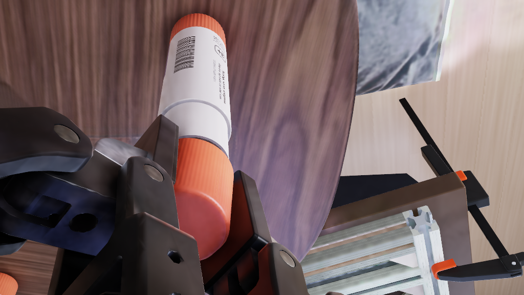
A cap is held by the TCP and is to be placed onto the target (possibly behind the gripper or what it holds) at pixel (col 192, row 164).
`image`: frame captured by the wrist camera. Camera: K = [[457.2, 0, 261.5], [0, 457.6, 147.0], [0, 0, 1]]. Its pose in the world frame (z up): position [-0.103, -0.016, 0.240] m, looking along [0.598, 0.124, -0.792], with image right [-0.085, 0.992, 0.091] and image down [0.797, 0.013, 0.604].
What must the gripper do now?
Tilt the cap's rear end 5° right and 6° away from the camera, pivoting on its leading end. Move the cap 1 mm away from the camera. Then guide it straight on.
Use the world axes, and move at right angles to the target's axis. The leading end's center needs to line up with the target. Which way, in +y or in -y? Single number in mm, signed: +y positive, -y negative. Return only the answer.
0
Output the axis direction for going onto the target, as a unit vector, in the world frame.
[0.00, 0.00, -1.00]
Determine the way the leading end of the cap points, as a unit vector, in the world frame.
[0.11, 0.08, -0.99]
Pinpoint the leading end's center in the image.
(190, 174)
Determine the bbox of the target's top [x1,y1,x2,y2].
[155, 135, 229, 191]
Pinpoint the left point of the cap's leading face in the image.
(147, 170)
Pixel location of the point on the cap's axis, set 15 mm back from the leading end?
(184, 204)
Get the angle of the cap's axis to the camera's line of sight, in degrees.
35°
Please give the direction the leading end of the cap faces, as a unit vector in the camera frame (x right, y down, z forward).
[-0.02, -0.51, 0.86]
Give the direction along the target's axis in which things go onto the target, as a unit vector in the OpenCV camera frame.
[-0.09, -0.60, 0.79]
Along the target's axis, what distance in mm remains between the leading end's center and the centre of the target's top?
6 mm
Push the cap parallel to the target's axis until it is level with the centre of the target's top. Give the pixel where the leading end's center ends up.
(191, 163)
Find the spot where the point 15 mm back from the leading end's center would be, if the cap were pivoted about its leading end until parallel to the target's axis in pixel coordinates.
(189, 208)
